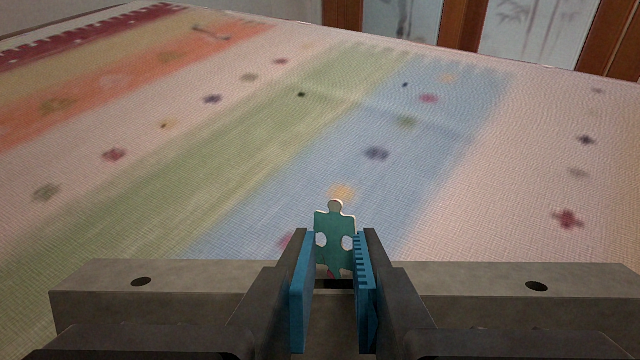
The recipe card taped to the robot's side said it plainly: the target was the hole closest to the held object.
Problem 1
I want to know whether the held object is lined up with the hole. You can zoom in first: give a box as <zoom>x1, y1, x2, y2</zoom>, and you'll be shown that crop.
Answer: <zoom>240, 150, 390, 300</zoom>
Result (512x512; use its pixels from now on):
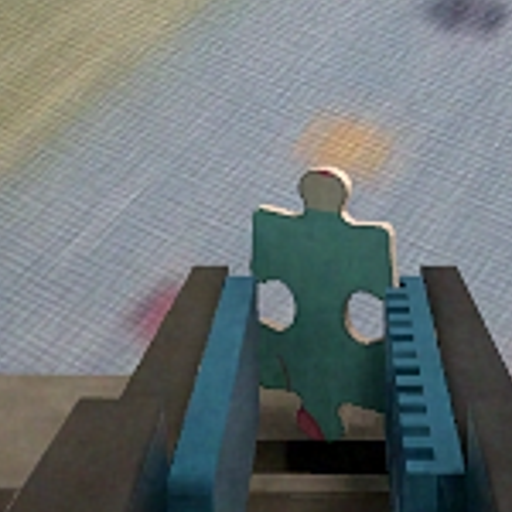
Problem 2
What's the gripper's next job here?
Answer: Twist the held object 24° counterclockwise, as seen from its rear end. Then slide it straight in.
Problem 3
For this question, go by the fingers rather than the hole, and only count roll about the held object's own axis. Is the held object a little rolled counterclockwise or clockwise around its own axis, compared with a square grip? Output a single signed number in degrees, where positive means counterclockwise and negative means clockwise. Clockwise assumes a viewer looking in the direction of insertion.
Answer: -24
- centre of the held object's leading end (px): (322, 438)
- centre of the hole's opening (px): (319, 456)
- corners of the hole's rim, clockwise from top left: (218, 438), (421, 440), (425, 475), (212, 472)
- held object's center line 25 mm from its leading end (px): (322, 209)
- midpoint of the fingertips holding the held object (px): (325, 348)
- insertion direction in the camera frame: [0.02, 0.97, 0.26]
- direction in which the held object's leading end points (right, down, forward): [0.01, 0.97, 0.25]
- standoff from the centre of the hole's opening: 2.1 mm
